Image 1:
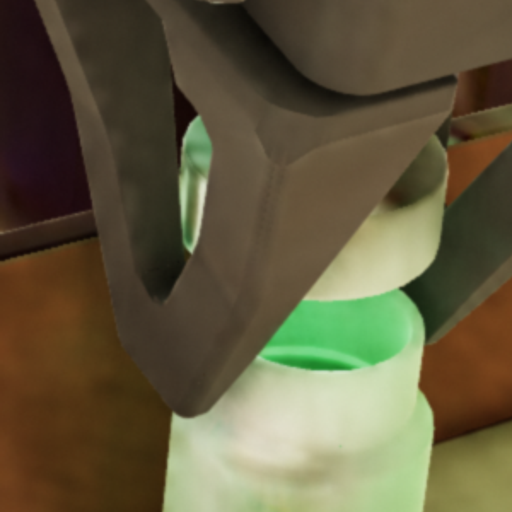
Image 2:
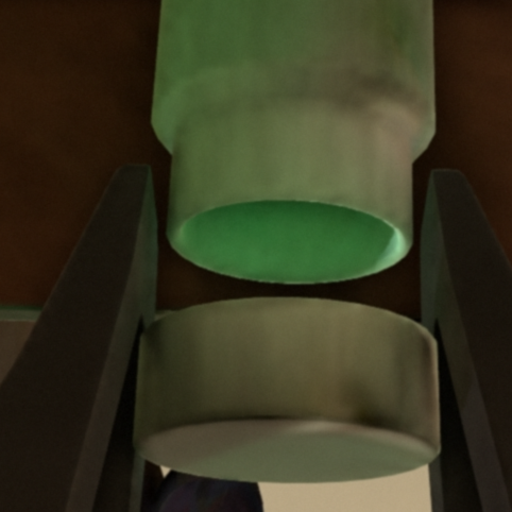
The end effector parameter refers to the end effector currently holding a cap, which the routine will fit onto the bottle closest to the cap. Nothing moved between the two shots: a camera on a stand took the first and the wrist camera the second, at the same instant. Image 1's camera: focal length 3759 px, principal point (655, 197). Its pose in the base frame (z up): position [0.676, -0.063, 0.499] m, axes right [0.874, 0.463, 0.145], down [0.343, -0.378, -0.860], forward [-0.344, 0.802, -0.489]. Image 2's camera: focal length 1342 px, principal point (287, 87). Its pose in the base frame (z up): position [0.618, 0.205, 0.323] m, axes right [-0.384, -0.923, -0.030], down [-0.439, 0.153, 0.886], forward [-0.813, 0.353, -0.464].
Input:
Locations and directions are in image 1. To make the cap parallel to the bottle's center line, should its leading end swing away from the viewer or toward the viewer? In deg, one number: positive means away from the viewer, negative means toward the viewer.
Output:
-0.2

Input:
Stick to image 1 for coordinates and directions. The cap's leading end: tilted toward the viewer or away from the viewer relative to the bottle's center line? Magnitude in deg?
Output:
Away, 0.2 degrees

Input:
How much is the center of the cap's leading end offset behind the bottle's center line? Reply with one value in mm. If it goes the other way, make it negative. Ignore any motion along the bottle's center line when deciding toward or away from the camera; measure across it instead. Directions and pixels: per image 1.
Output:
2.2

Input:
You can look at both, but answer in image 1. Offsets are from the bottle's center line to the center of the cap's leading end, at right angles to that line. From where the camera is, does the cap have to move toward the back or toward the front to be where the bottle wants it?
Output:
front

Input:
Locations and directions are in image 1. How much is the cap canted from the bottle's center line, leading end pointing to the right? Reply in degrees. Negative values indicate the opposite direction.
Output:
0.7

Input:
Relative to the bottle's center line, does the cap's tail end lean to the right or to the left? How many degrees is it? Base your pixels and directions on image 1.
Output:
Left, 0.7 degrees
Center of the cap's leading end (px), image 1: (308, 233)
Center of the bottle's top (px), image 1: (315, 315)
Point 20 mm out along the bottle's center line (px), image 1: (334, 162)
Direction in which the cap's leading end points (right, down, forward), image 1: [-0.13, 0.86, 0.49]
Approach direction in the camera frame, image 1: [-0.14, 0.86, 0.49]
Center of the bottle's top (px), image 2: (289, 244)
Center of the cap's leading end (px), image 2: (288, 342)
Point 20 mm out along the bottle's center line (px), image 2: (283, 444)
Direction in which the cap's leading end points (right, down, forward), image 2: [0.02, -0.89, 0.46]
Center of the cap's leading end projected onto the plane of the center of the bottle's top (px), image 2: (291, 254)
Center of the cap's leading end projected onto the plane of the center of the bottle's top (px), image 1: (299, 303)

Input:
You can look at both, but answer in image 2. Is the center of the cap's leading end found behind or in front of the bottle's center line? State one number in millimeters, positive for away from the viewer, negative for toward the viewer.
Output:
2.9

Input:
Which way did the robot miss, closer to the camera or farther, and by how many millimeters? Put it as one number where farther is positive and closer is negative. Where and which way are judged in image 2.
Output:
+2.9 mm

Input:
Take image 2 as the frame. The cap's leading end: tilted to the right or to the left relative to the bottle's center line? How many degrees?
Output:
Left, 0.7 degrees
